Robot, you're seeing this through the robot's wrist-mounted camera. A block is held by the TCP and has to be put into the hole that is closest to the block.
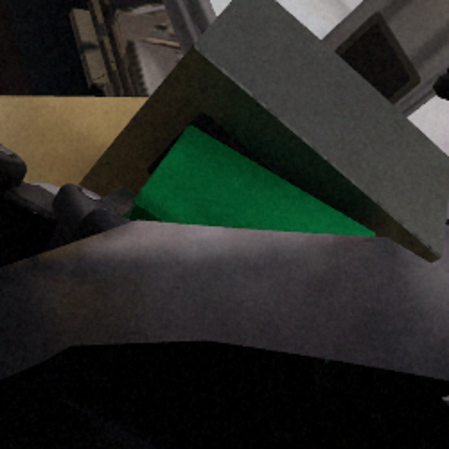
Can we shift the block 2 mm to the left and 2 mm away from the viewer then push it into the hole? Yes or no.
No. Swing the block's back end 3 degrees away from the viewer, pivoting on its leading end. Turn it 12 degrees clockwise, as seen from its back end. Then make that move, and guide it straight in.
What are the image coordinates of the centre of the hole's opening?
(254, 209)
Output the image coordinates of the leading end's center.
(260, 213)
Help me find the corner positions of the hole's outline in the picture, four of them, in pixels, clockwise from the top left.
(201, 110), (367, 248), (298, 291), (145, 170)
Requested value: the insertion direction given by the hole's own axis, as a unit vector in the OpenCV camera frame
[0.30, -0.52, 0.80]
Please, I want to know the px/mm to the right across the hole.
3.3
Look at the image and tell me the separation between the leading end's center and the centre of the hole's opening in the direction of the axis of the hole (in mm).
3
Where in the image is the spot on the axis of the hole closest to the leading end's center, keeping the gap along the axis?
(251, 214)
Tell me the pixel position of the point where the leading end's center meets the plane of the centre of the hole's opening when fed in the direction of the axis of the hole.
(263, 207)
